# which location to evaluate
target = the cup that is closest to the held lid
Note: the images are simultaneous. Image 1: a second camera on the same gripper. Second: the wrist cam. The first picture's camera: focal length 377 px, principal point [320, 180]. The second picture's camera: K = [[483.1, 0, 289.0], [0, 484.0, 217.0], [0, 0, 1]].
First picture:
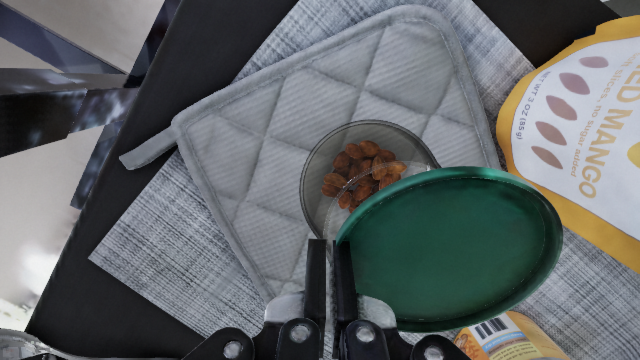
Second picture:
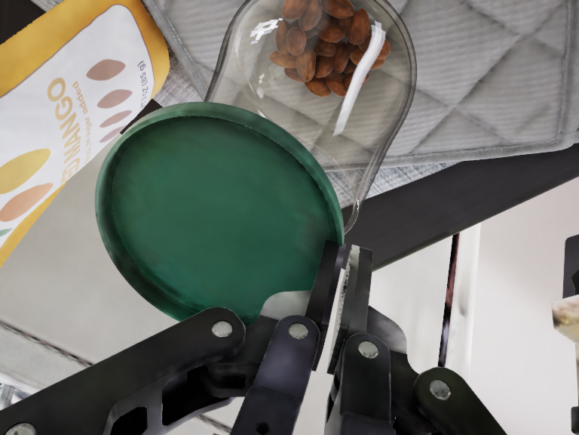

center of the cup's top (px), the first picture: [398, 234]
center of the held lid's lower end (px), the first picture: [438, 257]
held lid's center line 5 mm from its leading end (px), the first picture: [442, 267]
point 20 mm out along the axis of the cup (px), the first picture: [410, 253]
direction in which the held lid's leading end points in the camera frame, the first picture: [-0.01, -0.60, 0.80]
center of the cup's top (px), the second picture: [268, 193]
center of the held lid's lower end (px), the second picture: [219, 227]
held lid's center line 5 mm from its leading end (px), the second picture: [214, 235]
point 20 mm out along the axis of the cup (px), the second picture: [251, 235]
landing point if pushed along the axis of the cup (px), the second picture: [239, 184]
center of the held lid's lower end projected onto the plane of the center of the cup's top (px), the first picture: [422, 236]
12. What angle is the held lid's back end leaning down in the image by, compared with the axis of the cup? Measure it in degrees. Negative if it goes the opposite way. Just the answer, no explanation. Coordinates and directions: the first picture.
+21.7
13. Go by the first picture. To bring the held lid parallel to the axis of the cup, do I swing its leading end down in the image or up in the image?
down
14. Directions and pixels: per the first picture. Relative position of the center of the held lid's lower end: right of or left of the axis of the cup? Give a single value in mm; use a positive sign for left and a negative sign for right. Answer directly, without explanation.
-11.6
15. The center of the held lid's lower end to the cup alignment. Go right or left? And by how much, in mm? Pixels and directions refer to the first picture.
11.6 mm left
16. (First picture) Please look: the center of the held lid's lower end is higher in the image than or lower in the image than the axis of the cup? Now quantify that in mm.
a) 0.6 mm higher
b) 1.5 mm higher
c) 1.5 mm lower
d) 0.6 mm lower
c
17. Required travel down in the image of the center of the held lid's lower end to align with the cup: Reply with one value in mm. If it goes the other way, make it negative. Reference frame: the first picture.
-1.5
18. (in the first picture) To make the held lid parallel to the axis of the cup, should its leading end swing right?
no
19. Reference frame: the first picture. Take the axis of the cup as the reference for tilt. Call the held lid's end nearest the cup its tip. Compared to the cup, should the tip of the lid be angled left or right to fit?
Left.
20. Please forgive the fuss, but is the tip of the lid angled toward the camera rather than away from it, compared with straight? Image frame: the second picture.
No
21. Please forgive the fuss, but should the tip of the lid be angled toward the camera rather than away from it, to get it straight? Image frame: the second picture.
Yes
